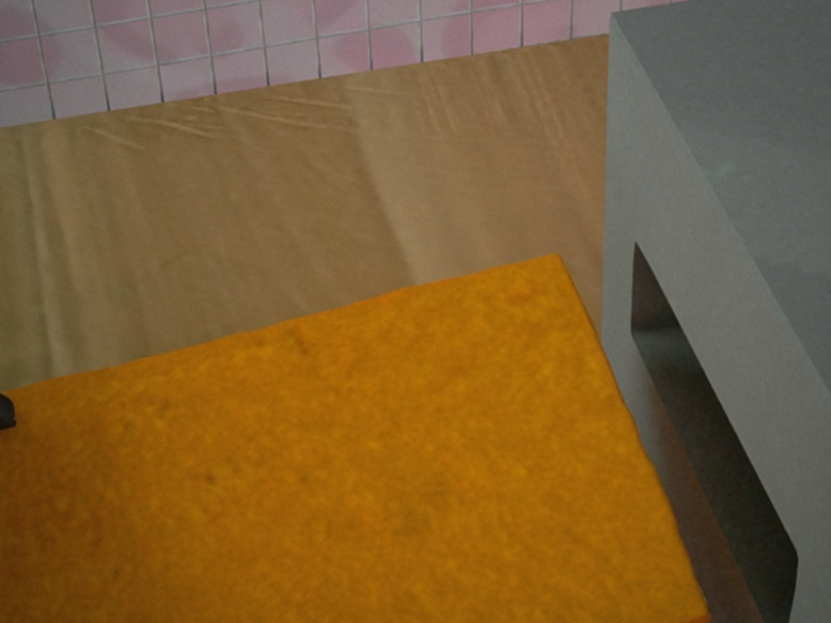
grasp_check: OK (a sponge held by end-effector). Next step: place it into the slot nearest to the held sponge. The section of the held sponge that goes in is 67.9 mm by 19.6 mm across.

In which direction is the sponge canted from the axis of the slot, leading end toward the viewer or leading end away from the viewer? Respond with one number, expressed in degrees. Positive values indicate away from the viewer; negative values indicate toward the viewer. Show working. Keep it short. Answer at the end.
If it were straight, the sponge would be seen about 76° from end-on
It's seen about 80° from end-on
Its back end leans 80 - 76 = 4° away from the viewer, so its leading end points toward the viewer
Answer: -4
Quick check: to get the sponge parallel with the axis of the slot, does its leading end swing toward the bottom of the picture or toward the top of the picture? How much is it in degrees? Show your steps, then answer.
Leading end at (639, 446)
50 mm back along its center line: (318, 533)
If it were straight, that would be at (314, 513)
The difference has a component of 20.7 px toward the bottom of the picture
At about 6.82 px/mm, that's 20.7 / 6.82 = 3.0 mm
Its back end leans asin(3.0 / 50) = 3° that way, so its leading end points toward the top of the picture
Answer: 3 degrees down
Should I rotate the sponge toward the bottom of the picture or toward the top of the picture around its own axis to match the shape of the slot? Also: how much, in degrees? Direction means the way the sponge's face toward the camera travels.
12 degrees up
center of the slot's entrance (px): (704, 435)
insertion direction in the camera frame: [0.97, -0.18, 0.18]
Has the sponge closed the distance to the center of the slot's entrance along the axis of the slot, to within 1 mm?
no
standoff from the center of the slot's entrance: 10.4 mm
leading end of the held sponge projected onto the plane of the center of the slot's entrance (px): (704, 433)
